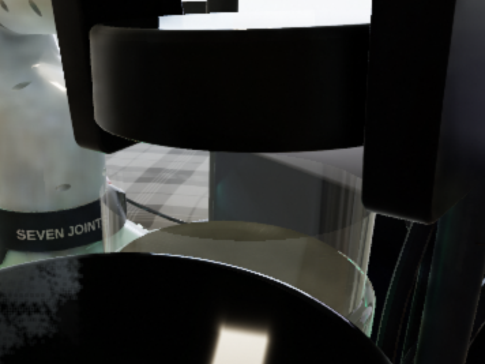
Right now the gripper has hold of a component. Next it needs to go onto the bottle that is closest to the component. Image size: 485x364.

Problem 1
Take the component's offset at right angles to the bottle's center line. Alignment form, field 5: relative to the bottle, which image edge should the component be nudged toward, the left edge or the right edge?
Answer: Left edge
